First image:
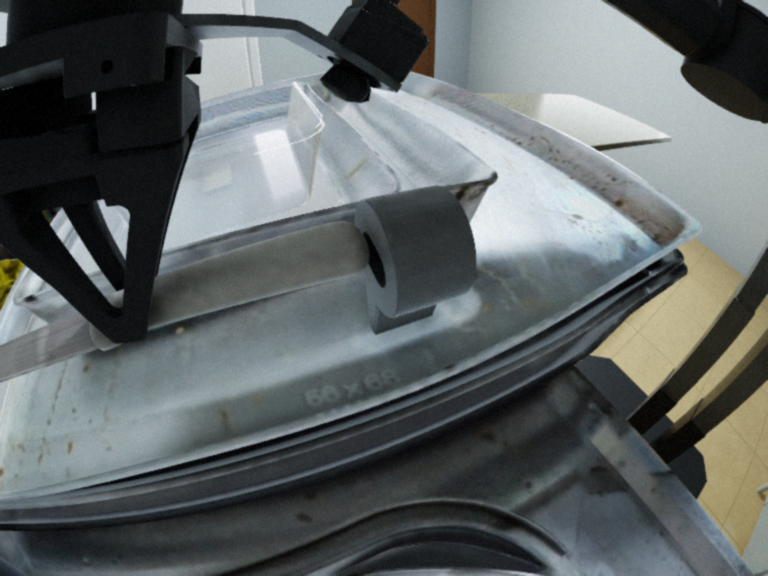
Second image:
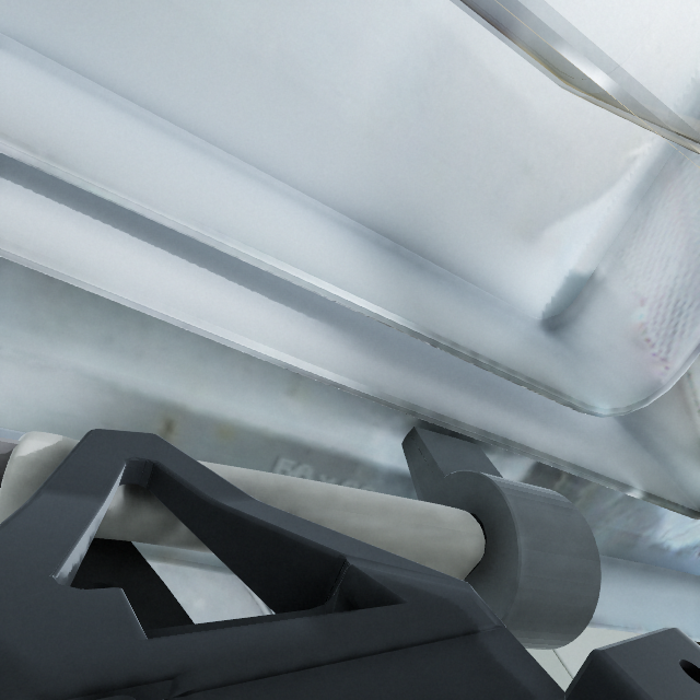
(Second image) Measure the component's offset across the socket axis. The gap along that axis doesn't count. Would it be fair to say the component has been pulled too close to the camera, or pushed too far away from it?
pulled
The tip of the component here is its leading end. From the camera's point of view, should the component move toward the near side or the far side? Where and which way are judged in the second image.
Toward the far side.
